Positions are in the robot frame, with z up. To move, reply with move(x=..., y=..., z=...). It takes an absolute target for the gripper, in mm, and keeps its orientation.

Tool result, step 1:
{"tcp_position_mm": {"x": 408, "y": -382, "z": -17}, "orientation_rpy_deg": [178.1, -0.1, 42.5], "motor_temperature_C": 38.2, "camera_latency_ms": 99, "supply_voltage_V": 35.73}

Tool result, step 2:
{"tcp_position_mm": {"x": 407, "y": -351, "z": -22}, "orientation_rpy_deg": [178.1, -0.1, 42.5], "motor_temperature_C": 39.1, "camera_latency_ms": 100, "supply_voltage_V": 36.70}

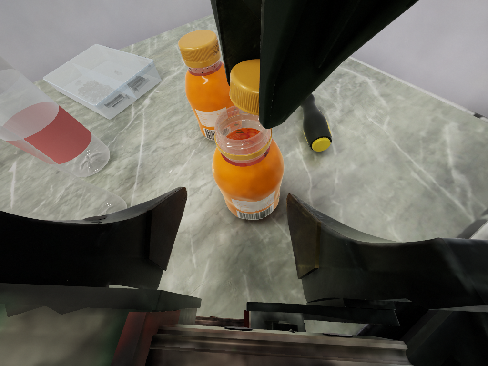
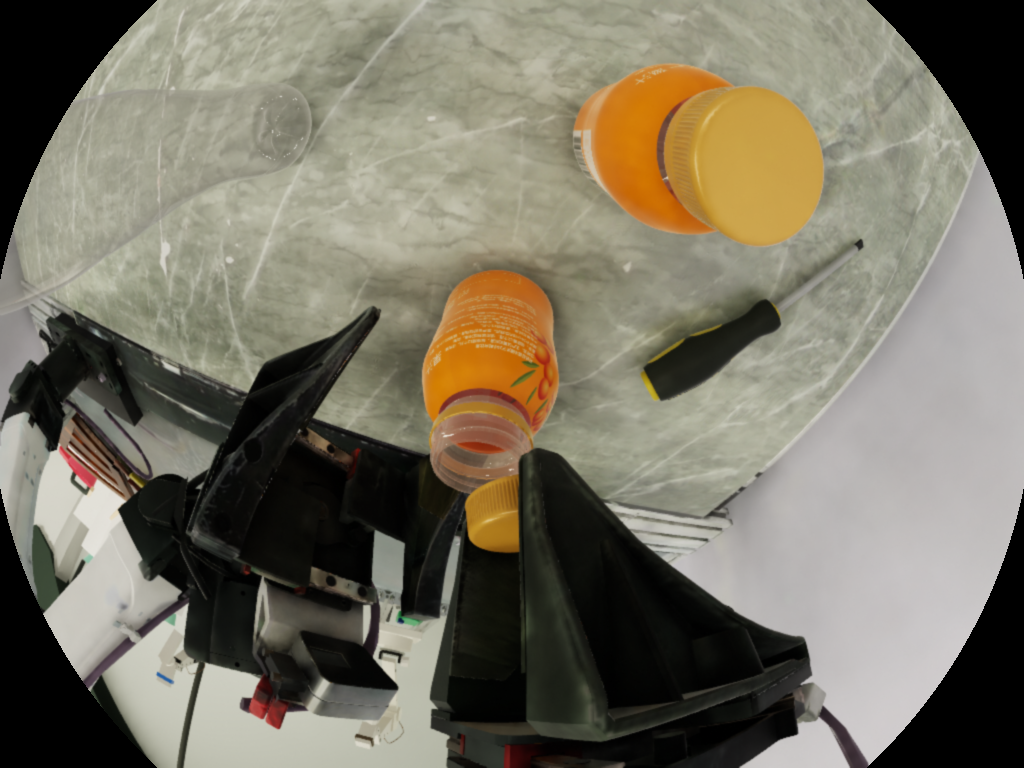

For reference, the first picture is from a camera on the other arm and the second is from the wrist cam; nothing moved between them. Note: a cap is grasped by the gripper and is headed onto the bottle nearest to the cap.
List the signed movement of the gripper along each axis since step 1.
{"x": -1, "y": 31, "z": -5}
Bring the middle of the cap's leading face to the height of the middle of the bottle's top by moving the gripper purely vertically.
move(x=407, y=-351, z=-31)
